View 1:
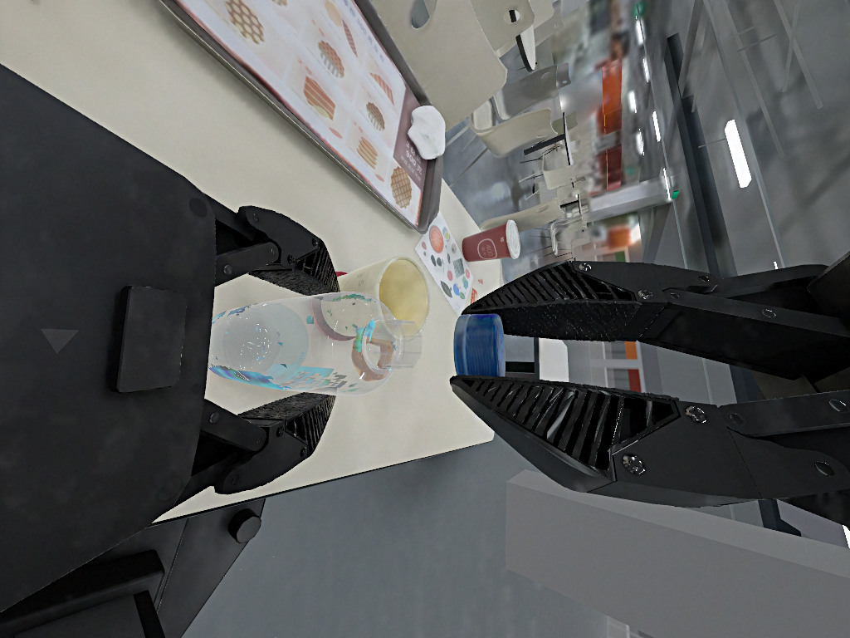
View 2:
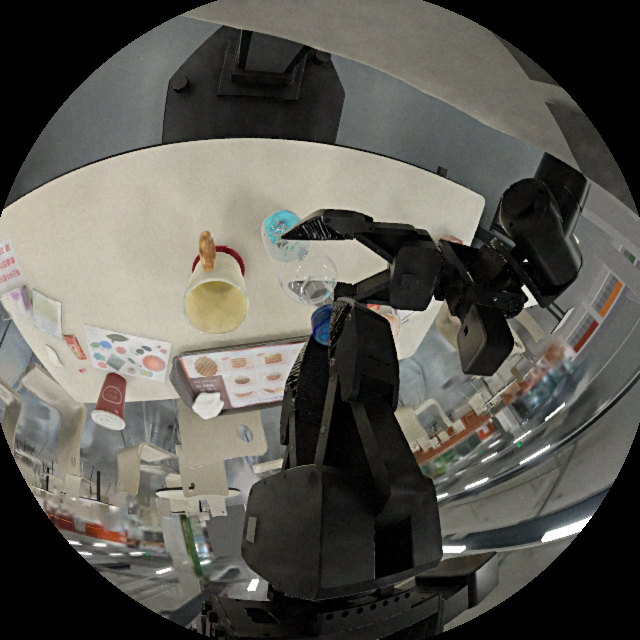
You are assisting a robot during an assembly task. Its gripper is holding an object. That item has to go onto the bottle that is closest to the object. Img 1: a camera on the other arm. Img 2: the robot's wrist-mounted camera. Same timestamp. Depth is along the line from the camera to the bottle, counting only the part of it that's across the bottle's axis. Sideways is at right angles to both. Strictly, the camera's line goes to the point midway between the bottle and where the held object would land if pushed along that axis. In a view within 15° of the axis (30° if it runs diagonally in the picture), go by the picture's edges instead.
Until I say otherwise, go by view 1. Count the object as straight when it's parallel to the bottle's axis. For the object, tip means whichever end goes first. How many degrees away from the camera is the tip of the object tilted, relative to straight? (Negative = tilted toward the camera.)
-12.5°
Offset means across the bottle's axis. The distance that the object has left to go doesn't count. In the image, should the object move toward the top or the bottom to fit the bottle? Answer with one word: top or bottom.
top
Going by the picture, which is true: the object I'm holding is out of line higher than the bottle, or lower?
lower
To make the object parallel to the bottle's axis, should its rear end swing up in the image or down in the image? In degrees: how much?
down, 1.6°
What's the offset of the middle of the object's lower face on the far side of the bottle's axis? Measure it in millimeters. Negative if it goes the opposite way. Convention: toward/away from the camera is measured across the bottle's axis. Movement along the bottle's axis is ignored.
3.2
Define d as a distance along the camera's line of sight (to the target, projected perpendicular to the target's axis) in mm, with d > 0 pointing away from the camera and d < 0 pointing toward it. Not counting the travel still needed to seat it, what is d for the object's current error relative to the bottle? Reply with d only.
3.2
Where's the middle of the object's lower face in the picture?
(463, 349)
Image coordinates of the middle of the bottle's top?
(408, 344)
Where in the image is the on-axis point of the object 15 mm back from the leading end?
(497, 349)
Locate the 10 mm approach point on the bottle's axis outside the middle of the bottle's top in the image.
(424, 344)
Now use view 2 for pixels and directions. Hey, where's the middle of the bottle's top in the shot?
(321, 298)
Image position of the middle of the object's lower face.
(329, 318)
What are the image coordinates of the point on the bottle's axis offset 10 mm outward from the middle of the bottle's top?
(325, 305)
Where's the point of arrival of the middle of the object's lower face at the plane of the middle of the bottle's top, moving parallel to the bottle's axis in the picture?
(318, 297)
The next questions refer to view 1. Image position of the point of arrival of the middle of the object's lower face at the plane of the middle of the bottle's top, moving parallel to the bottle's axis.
(411, 348)
